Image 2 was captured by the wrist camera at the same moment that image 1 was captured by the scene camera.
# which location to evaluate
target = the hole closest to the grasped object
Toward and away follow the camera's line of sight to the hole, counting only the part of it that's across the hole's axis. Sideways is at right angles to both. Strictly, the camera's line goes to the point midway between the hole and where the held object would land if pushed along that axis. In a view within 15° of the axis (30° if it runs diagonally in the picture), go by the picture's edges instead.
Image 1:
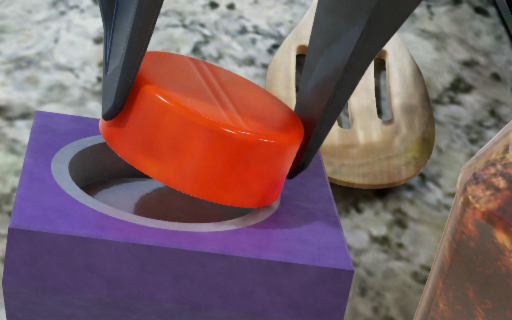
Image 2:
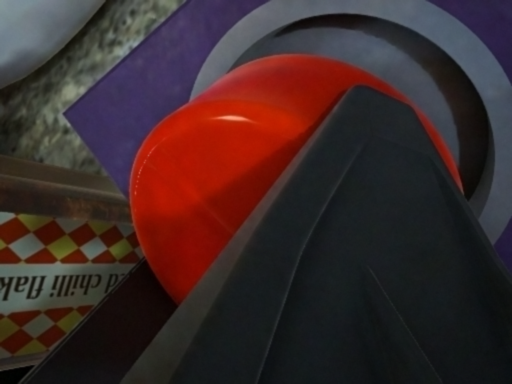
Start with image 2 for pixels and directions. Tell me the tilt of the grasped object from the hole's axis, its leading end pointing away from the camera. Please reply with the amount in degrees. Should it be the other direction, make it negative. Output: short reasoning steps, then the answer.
Leading end at (310, 197)
10 mm back along its center line: (288, 225)
If it were straight, that would be at (297, 219)
The difference has a component of 9.4 px further from the camera
At about 4.73 px/mm, that's 9.4 / 4.73 = 2.0 mm
Its tail end leans asin(2.0 / 10) = 12° that way, so its leading end points nearer to the camera
Answer: -12
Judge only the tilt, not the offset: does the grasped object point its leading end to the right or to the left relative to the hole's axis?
right
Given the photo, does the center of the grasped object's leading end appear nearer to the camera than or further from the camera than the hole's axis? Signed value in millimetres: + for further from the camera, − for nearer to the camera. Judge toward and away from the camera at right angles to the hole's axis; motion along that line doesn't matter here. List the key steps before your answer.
Image 2: leading end at (310, 197), hole at (336, 165)
Image 1: leading end at (190, 158), hole at (167, 178)
Let g be the gap along the axis, d the offset away from image 2's camera, and s the offset to the right in image 2
s ≈ -1.5 mm
In image 2 it looks 8.0 mm out along the axis: 0.39 g + 0.92 d + 0.02 s = 8.0
In image 1 it looks 6.9 mm out along the axis: 0.92 g + 0.22 d + 0.33 s = 6.9
Solving: g = 6.6 mm, d = 5.9 mm
Answer: 5.9
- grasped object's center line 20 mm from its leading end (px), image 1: (215, 98)
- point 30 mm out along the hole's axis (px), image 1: (182, 83)
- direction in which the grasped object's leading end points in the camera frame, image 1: [-0.38, 0.87, 0.32]
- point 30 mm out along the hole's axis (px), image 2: (299, 234)
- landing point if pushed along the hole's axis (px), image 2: (317, 184)
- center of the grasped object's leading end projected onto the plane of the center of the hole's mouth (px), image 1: (186, 178)
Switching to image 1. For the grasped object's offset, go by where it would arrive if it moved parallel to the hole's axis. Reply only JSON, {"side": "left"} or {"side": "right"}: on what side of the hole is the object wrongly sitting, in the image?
{"side": "right"}
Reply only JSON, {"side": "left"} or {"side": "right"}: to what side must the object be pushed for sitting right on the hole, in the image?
{"side": "left"}
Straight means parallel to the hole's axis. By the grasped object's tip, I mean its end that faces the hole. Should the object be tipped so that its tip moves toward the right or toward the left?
Its tip should move toward the right.
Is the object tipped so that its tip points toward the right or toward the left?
Its tip points toward the left.
